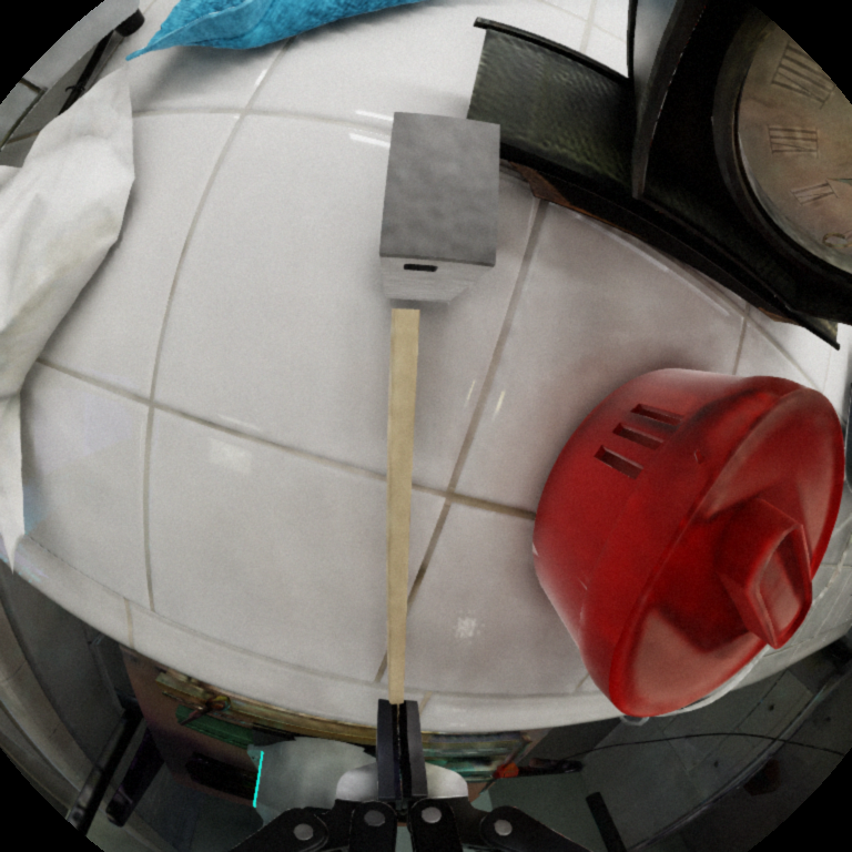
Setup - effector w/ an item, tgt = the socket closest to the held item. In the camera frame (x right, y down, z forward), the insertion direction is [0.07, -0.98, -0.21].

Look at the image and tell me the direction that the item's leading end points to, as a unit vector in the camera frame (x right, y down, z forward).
[0.06, -0.94, -0.33]
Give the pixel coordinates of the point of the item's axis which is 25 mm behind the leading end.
(400, 445)
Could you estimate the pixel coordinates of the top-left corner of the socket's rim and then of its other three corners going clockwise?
(404, 263), (438, 266), (435, 272), (403, 269)
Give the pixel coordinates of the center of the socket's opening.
(420, 267)
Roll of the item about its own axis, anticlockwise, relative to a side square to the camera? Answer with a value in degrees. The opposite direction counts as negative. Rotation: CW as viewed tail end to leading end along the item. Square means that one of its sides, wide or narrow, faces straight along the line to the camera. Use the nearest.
-12
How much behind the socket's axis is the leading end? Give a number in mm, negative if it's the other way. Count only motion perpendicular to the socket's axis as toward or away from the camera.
-2.5
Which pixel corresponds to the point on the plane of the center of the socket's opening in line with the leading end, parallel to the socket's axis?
(408, 264)
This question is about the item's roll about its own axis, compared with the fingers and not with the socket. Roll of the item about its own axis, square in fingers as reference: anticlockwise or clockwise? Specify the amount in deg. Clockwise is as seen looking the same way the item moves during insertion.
11° clockwise
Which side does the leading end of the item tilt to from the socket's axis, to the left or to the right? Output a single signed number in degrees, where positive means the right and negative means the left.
-1
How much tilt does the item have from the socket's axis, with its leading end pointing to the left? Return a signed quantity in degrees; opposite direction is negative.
1
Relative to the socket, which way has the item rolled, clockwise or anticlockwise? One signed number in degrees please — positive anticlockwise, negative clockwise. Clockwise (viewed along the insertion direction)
-10
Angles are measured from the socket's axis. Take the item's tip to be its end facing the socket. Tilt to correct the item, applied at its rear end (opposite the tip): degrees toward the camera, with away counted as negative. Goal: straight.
7°
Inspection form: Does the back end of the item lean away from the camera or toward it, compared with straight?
The back end leans 7° away from the camera.
